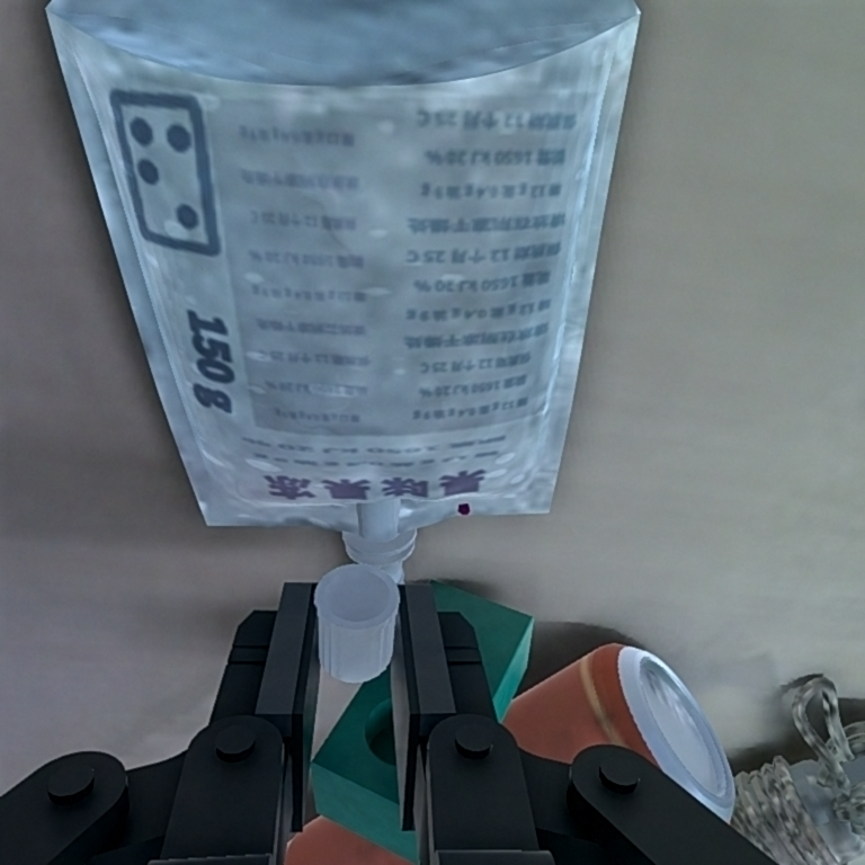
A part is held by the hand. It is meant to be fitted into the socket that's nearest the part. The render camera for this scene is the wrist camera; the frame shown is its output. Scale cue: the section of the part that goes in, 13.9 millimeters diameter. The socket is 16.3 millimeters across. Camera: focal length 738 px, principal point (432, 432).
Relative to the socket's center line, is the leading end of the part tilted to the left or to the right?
left
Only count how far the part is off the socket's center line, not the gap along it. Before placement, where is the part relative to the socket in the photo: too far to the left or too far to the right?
It's too far to the left.
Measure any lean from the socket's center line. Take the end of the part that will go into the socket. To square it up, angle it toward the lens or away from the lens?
Toward the lens
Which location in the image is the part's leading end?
(355, 655)
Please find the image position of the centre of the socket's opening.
(404, 729)
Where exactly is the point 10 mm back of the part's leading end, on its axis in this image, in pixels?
(356, 620)
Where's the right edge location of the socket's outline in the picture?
(443, 726)
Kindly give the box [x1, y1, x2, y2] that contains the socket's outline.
[364, 695, 443, 766]
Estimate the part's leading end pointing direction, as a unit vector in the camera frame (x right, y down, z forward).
[-0.08, 0.80, 0.59]
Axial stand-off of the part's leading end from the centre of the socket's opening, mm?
24.4 mm
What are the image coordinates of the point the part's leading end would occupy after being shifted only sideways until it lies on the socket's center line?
(403, 654)
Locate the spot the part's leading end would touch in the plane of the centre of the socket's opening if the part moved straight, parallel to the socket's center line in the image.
(360, 729)
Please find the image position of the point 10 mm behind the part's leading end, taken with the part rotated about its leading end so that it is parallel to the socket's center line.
(352, 619)
